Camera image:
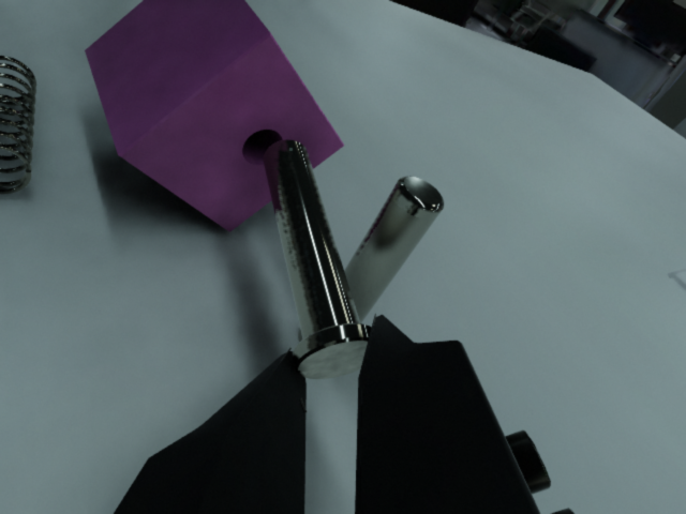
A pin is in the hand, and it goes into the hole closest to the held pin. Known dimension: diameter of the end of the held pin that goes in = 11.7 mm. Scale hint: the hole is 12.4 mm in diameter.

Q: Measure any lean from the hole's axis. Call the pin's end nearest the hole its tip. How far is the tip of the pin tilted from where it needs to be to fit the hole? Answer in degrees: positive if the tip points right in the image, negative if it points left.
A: +12.0°
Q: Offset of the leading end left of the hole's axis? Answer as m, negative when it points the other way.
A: -0.0041
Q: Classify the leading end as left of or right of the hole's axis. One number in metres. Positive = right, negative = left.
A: +0.0041
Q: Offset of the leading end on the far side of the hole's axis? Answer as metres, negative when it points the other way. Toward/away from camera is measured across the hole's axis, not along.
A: -0.0066
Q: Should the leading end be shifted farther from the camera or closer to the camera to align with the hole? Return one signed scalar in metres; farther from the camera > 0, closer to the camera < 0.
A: +0.0066
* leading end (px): (285, 155)
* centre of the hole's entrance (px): (263, 147)
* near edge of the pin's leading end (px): (276, 139)
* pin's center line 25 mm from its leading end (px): (304, 227)
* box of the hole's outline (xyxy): [242, 129, 282, 165]
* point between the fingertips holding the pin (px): (337, 344)
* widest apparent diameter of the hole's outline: 43 px
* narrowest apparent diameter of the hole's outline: 33 px
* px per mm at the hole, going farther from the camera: 2.7
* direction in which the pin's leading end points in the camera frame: [-0.25, -0.79, 0.56]
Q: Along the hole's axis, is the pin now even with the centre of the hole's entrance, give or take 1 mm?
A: no
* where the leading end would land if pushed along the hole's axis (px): (265, 124)
